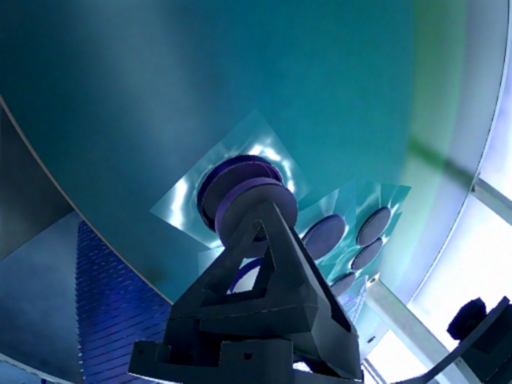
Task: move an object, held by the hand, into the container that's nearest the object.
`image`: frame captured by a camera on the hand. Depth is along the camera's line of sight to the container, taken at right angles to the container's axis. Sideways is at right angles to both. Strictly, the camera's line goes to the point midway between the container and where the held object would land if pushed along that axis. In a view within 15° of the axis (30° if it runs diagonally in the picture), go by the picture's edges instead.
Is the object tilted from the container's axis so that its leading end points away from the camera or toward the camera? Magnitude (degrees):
9 degrees away
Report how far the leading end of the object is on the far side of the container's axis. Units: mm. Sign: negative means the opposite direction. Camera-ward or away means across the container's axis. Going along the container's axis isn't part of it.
+4.7
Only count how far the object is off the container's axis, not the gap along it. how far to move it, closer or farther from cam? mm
closer, 4.7 mm
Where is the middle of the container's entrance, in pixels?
(244, 201)
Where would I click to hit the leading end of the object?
(254, 215)
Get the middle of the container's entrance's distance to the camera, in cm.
17.7 cm
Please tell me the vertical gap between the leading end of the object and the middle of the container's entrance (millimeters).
11.3
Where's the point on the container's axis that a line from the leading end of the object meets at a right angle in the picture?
(251, 211)
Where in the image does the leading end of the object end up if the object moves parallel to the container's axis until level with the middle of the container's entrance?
(246, 205)
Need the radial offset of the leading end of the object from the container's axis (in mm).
4.7
